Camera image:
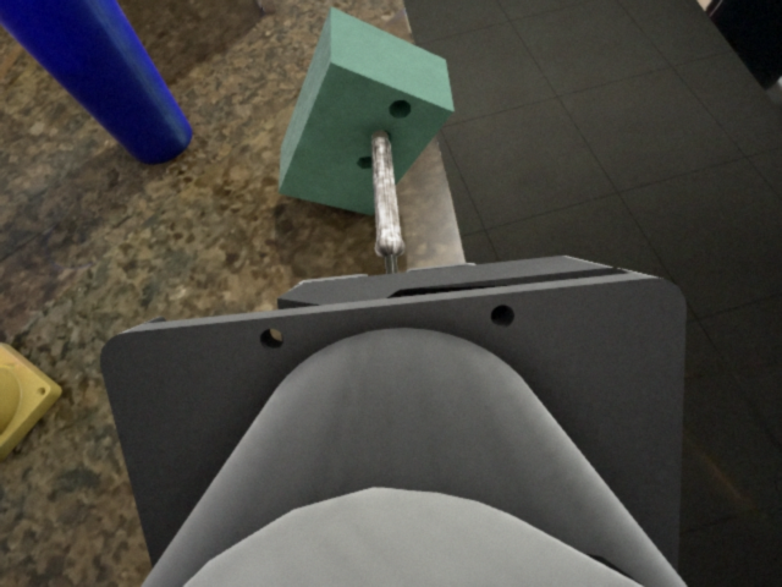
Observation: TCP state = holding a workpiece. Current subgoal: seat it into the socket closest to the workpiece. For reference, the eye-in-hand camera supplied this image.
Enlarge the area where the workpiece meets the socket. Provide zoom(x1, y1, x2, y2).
zoom(320, 80, 450, 210)
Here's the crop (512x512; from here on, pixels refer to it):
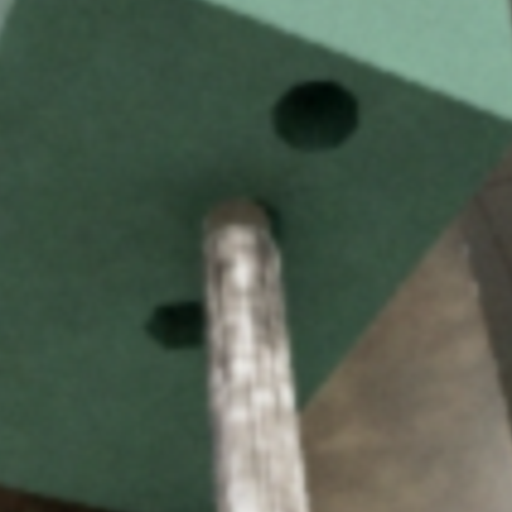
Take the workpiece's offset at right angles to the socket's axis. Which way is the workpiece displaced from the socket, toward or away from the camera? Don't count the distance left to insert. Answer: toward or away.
toward
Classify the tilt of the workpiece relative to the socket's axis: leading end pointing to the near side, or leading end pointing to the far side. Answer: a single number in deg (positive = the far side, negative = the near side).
0
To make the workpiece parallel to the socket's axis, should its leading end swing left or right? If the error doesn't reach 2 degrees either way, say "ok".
ok
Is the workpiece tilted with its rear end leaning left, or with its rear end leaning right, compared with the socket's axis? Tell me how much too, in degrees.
right, 1 degree
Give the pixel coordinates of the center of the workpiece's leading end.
(235, 216)
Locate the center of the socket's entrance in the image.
(243, 229)
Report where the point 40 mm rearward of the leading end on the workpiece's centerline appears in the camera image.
(258, 461)
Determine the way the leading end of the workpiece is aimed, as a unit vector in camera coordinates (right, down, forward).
[-0.08, -0.91, 0.40]
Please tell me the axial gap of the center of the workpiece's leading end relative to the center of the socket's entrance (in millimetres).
4.3 mm
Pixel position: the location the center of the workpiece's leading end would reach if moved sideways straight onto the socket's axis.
(245, 253)
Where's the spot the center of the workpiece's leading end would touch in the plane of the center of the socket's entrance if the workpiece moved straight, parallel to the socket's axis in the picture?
(234, 192)
